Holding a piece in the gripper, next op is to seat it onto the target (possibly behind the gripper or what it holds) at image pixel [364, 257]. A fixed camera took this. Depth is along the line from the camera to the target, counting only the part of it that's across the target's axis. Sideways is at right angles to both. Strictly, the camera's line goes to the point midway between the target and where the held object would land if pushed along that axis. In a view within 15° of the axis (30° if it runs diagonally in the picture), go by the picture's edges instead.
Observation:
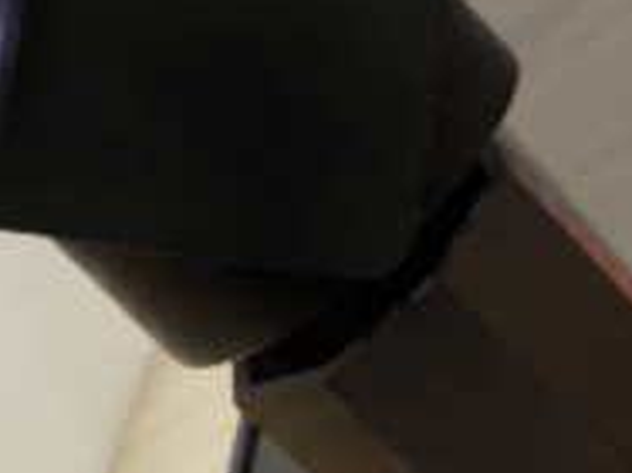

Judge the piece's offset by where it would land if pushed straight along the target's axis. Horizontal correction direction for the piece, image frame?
left
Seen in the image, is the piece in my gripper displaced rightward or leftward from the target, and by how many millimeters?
Rightward, 1.6 mm
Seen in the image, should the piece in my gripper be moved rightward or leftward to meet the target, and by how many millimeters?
Leftward, 1.6 mm
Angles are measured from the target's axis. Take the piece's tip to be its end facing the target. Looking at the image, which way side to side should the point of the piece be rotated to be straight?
Right
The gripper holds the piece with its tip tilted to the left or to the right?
The tip is tilted to the left.
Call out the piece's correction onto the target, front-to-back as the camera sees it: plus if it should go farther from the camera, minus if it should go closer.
-2.7 mm
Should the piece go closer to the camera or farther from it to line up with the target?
Closer
